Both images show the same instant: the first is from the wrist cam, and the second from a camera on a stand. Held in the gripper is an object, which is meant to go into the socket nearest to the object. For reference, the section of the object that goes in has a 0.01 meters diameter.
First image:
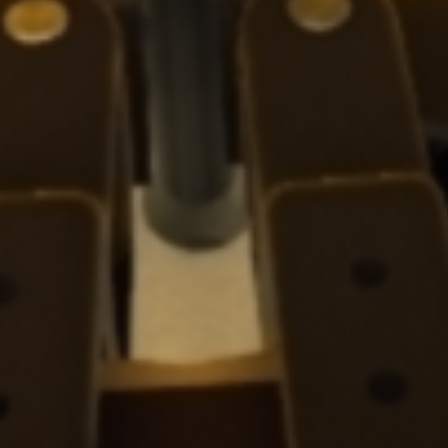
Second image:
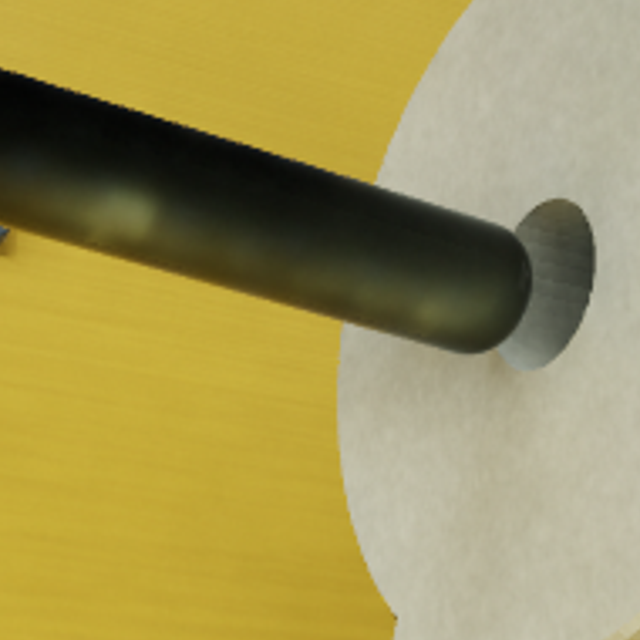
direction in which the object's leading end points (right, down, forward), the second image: [0.88, 0.20, 0.43]
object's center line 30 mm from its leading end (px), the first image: (186, 24)
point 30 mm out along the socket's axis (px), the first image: (194, 34)
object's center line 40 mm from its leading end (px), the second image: (29, 156)
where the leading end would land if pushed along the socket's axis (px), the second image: (531, 303)
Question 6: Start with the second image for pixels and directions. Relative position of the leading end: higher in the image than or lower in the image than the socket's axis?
lower
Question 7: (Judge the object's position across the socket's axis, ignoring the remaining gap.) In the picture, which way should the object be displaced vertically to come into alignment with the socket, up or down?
Up
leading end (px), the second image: (506, 297)
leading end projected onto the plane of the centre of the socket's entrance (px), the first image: (197, 188)
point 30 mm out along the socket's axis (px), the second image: (181, 199)
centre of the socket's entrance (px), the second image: (541, 284)
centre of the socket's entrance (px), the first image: (198, 200)
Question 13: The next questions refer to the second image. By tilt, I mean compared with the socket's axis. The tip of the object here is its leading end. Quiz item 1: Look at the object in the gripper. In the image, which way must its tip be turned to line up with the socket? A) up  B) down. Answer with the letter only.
A
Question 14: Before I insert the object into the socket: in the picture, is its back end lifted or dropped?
Lifted
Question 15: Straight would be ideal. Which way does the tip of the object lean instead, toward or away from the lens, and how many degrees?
Away from the lens, 2.8°
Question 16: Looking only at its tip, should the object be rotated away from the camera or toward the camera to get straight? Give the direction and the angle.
Toward the camera, 2.8°
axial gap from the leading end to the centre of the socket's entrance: 2 mm
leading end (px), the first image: (197, 177)
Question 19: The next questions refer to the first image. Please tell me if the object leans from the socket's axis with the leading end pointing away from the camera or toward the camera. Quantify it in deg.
away, 3.8°
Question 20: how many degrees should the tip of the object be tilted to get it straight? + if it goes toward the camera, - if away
+3.8°
